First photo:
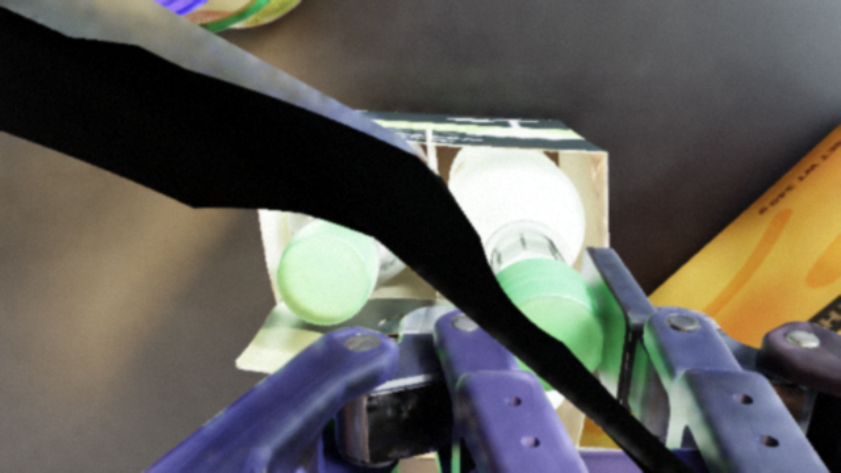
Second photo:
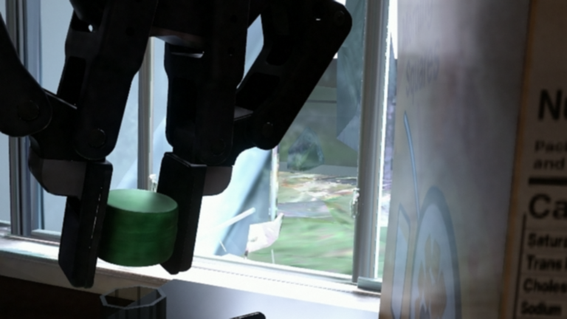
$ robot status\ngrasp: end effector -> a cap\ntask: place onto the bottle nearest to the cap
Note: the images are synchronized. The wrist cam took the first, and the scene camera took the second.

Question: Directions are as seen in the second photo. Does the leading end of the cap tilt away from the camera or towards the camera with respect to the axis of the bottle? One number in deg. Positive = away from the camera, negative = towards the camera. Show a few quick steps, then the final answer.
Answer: Leading end at [132, 251]
10 mm back along its center line: [136, 222]
If it were straight, that would be at [132, 220]
The difference has a component of 0.9 px towards the camera
At about 0.72 px/mm, that's 0.9 / 0.72 = 1.2 mm
Its rear end leans asin(1.2 / 10) = 7° that way, so its leading end points away from the camera
=> 7
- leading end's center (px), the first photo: [535, 305]
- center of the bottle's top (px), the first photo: [531, 285]
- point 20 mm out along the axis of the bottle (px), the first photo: [539, 312]
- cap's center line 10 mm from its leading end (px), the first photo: [542, 327]
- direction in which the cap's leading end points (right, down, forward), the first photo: [0.00, -0.40, 0.92]
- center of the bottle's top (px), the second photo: [133, 296]
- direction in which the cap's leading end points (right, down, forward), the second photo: [-0.18, 0.96, 0.20]
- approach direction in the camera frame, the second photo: [-0.04, 0.99, 0.11]
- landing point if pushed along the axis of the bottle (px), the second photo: [131, 296]
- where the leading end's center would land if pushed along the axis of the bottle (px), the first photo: [529, 285]
